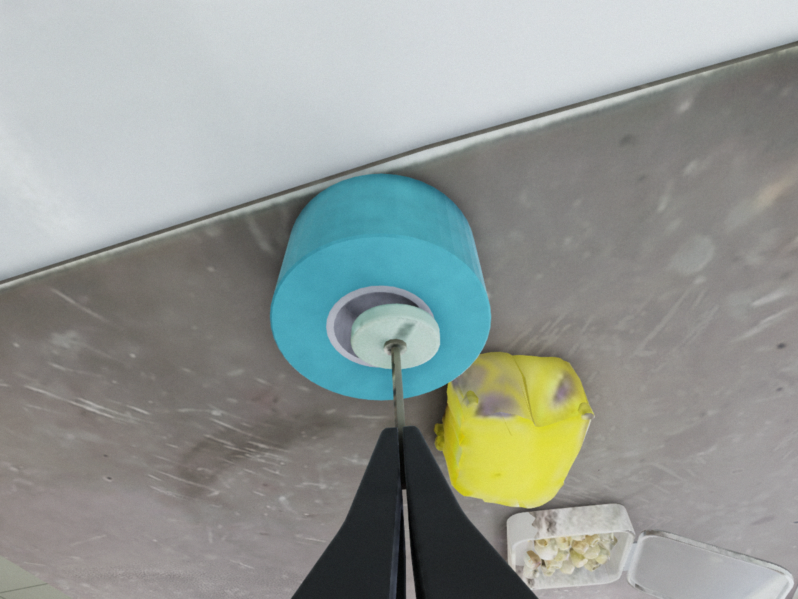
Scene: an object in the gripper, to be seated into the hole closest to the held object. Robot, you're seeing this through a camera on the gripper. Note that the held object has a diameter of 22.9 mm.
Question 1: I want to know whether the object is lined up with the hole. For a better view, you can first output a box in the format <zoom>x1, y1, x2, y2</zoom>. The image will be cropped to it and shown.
<zoom>270, 210, 480, 420</zoom>
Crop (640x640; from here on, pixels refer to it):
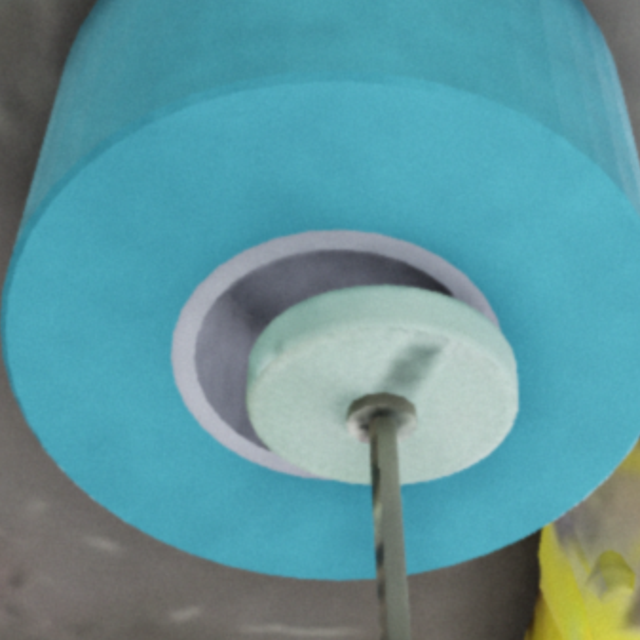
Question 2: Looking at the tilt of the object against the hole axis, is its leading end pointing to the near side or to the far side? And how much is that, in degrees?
Near side, 11 degrees
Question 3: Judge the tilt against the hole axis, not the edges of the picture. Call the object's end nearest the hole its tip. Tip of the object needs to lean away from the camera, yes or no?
Yes
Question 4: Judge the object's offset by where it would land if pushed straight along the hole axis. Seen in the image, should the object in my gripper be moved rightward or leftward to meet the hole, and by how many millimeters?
Leftward, 3.8 mm
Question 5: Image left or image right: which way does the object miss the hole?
Image right
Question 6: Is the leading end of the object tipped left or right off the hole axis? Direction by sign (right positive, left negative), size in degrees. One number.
1
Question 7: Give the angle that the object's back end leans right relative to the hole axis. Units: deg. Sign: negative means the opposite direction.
-1
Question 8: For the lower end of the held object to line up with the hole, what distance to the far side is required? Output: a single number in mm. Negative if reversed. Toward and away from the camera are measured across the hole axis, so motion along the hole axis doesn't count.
2.0
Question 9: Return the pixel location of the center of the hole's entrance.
[338, 363]
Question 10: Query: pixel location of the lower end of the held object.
[382, 367]
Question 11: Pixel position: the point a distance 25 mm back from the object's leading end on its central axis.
[381, 633]
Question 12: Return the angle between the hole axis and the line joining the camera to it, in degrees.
42 degrees
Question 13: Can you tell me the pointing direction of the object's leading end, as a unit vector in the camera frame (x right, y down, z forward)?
[0.00, -0.76, 0.65]
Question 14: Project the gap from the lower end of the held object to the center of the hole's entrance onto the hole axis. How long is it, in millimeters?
2.8 mm
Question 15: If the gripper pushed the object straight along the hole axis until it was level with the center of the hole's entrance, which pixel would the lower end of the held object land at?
[381, 346]
